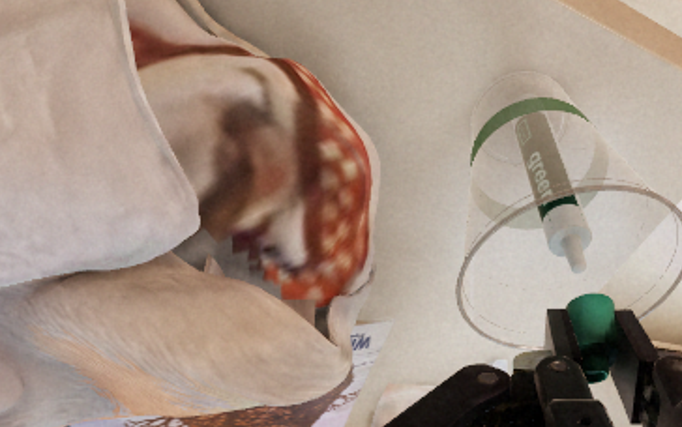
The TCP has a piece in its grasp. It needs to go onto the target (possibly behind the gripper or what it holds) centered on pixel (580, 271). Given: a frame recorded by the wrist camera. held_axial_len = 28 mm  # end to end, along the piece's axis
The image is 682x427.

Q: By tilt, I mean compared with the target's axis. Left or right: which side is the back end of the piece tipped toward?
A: Left
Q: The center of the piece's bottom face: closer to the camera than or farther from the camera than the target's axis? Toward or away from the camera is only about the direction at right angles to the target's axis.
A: closer
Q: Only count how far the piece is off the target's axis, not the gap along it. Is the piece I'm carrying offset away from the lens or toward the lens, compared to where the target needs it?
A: It's offset toward the lens.
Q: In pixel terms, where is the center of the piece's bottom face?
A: (589, 306)
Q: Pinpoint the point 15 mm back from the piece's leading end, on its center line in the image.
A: (591, 343)
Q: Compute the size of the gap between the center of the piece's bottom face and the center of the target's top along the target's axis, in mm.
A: 19.1
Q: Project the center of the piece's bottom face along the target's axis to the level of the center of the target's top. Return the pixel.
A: (575, 266)
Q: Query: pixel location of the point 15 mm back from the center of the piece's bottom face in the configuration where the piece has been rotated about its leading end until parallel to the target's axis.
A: (601, 341)
